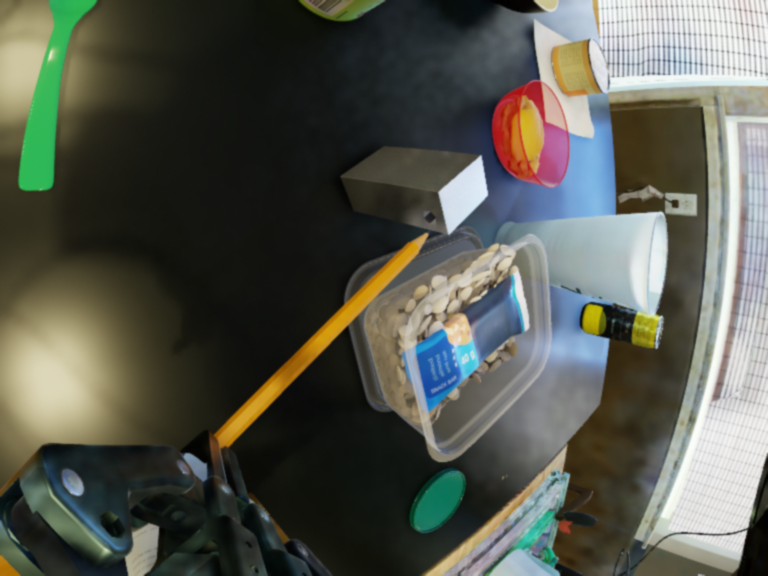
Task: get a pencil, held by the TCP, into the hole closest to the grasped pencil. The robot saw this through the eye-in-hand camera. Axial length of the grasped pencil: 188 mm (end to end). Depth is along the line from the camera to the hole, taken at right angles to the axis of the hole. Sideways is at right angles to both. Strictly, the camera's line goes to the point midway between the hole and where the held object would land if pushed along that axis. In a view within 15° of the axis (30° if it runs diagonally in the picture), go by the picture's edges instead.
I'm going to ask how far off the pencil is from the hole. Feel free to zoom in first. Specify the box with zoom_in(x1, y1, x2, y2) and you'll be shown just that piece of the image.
zoom_in(370, 170, 480, 280)
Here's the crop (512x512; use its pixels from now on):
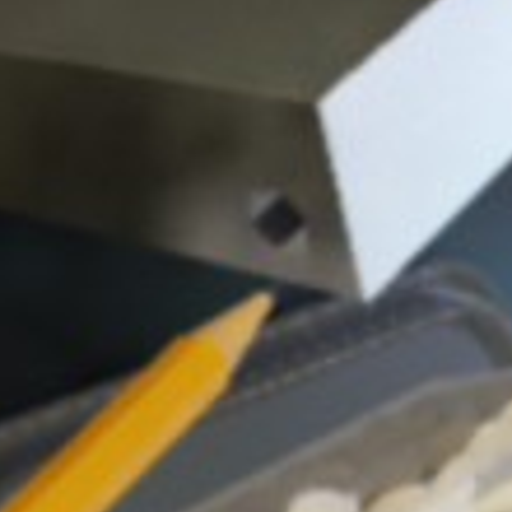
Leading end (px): (279, 285)
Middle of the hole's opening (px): (278, 221)
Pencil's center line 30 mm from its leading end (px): (131, 432)
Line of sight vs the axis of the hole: 53 degrees
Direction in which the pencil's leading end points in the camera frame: [0.62, -0.63, 0.47]
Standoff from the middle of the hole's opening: 13.6 mm
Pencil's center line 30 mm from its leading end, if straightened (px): (123, 434)
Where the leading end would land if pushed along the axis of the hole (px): (342, 225)

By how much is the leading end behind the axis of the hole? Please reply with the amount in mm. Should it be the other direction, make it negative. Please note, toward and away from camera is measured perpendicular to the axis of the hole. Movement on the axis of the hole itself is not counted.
-9.1

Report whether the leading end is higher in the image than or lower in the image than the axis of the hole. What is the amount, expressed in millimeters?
Lower, 6.0 mm

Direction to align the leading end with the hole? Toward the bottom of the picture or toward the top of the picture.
Up
